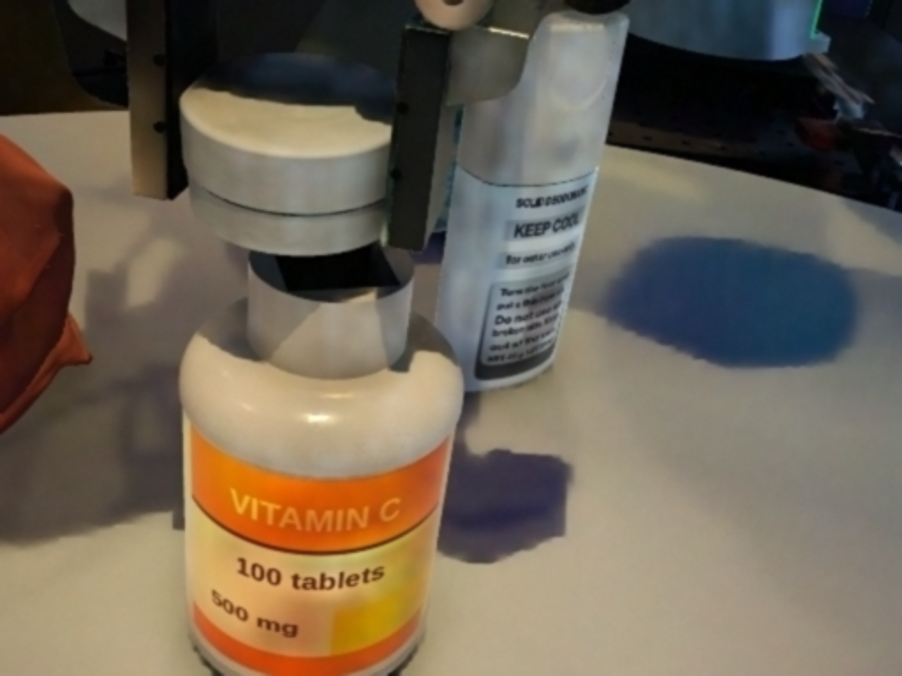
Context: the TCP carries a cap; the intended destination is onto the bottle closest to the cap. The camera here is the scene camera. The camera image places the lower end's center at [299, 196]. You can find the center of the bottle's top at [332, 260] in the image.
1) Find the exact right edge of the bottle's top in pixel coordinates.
[415, 266]
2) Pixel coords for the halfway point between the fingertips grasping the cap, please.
[293, 207]
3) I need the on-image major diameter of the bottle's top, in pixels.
167
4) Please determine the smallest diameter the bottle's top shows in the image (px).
79
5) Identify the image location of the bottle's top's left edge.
[248, 254]
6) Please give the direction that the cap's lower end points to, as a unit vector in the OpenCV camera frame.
[-0.10, 0.78, 0.61]
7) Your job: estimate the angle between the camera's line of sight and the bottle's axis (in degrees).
61.7
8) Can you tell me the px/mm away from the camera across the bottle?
2.5
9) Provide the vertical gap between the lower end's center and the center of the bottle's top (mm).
12.9
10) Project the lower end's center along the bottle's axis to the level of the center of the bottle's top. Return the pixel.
[295, 259]
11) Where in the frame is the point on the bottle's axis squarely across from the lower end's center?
[337, 198]
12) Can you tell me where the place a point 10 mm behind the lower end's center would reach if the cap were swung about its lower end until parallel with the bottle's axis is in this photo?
[301, 144]
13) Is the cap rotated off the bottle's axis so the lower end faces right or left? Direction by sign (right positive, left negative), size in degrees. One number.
1.9
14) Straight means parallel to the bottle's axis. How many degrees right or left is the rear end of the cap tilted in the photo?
1.9° left.
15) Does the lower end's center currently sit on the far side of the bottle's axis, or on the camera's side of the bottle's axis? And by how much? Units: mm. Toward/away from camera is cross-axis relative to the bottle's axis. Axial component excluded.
0.6 mm to the camera's side
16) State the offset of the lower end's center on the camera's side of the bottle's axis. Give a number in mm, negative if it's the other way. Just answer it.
0.6
